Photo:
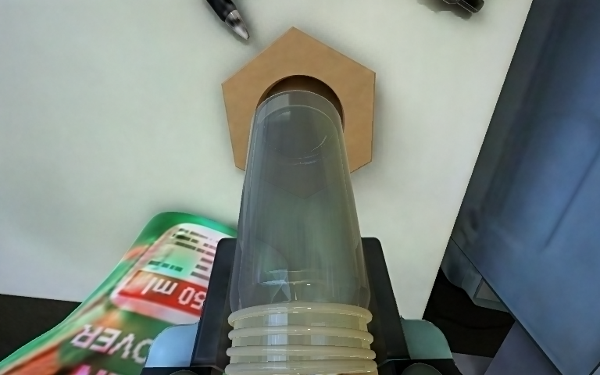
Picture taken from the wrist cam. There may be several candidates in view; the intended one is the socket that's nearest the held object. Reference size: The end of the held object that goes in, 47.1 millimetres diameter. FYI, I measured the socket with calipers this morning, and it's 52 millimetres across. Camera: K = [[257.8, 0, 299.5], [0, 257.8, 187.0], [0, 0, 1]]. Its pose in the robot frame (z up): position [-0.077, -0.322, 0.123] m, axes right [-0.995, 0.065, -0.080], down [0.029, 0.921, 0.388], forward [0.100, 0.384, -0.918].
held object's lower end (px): (296, 126)
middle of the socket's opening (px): (299, 124)
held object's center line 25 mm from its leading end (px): (297, 162)
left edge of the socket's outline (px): (254, 123)
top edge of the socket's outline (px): (298, 74)
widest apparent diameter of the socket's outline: 92 px
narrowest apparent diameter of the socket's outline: 90 px
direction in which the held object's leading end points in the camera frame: [-0.02, -0.82, 0.58]
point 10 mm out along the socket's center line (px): (297, 127)
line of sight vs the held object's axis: 41.5 degrees
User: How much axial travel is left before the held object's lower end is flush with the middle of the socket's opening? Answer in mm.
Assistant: Unclear from nearly end-on: about 7 to 23 mm. A look from the side would help.
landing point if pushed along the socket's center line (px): (298, 123)
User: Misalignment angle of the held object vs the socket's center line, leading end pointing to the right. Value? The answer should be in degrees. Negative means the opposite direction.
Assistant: -5.1
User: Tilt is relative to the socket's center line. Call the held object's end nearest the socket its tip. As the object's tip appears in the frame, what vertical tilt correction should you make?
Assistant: Tip tilted down
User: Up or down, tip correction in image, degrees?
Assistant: Down 31.8°
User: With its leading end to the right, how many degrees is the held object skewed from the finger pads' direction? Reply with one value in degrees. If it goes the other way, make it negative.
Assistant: 0.1
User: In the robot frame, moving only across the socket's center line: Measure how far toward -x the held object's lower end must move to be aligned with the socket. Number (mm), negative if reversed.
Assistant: 0.4
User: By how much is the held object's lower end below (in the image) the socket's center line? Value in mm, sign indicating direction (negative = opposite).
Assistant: -0.4
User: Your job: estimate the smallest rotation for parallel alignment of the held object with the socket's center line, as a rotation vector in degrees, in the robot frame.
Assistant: [32, 3, 0]
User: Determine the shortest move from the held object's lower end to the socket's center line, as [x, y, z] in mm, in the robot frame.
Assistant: [-0.4, 0.4, 0.0]
